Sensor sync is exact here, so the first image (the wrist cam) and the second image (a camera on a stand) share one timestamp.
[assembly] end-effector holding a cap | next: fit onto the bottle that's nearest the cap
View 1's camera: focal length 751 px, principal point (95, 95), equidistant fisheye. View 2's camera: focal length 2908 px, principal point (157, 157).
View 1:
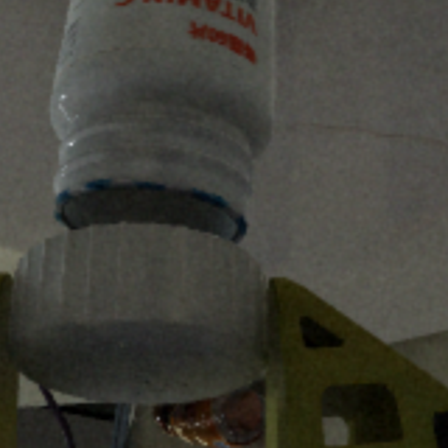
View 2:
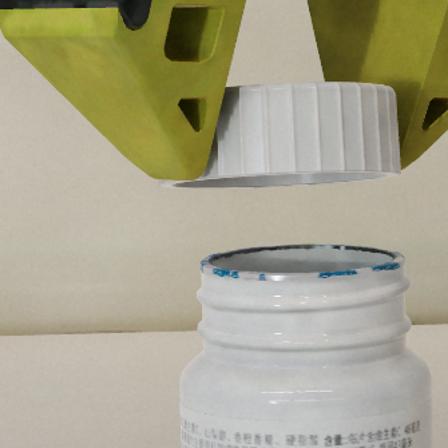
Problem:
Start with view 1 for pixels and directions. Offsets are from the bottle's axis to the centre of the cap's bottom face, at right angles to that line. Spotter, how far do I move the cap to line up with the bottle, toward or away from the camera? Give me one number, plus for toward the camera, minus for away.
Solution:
-5.9 mm

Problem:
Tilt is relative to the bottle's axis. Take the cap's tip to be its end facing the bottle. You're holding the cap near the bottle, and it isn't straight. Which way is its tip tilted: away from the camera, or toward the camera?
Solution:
away

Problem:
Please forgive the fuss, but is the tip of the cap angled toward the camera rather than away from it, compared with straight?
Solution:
No

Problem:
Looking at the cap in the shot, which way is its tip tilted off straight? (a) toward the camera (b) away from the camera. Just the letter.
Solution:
b

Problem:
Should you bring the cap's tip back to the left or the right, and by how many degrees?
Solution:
The right, 5°

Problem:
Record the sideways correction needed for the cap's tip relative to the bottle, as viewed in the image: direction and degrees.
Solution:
Right, 5°

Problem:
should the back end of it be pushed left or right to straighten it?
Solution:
left
